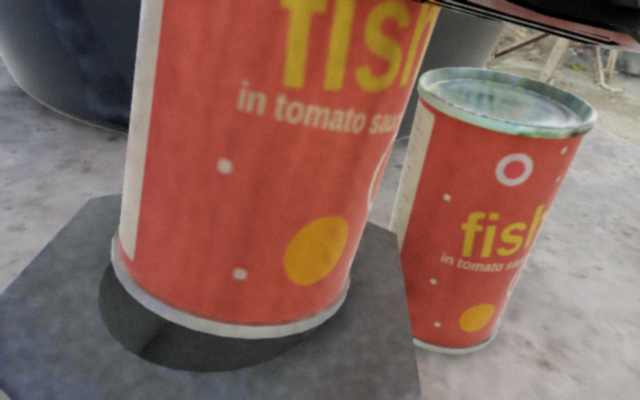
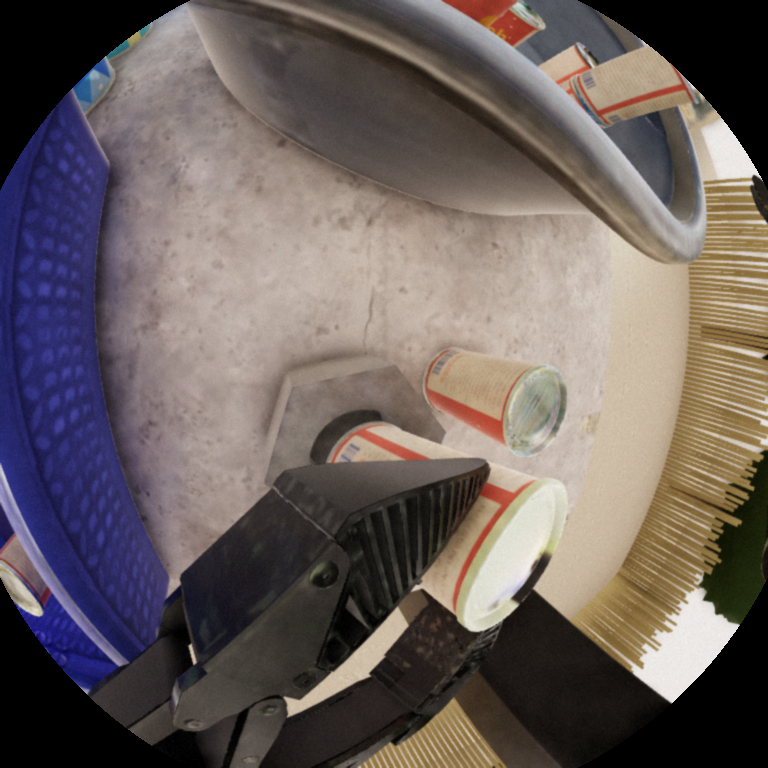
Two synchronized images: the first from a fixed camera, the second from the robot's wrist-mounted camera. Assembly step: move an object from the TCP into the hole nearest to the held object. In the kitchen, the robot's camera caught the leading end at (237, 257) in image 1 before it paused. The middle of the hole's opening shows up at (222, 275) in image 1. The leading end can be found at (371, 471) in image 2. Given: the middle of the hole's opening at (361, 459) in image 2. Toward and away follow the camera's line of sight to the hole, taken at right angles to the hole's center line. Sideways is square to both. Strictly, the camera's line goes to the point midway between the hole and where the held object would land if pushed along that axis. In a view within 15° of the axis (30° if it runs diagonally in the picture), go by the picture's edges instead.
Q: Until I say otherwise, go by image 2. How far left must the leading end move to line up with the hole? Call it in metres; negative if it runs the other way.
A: 0.0009

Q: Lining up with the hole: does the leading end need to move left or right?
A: Left

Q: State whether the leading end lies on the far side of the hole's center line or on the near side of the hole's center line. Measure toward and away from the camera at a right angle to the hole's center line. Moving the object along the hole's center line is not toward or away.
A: Far side

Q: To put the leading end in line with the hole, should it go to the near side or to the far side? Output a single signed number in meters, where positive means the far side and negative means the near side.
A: -0.0045

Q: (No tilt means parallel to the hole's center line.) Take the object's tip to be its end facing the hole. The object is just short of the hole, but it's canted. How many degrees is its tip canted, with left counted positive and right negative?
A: +13°

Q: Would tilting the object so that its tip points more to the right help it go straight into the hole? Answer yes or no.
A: yes
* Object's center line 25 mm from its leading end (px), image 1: (260, 153)
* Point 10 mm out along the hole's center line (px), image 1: (221, 241)
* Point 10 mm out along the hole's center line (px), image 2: (367, 467)
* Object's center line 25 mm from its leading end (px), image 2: (400, 490)
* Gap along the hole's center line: 0.0078 m
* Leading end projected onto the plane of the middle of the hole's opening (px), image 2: (366, 464)
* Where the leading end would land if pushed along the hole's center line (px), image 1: (237, 283)

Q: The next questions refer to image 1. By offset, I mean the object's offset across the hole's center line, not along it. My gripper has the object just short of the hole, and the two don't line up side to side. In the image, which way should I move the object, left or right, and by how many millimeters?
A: Left, 3.4 mm

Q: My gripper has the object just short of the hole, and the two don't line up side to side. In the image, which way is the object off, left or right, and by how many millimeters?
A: Right, 3.4 mm
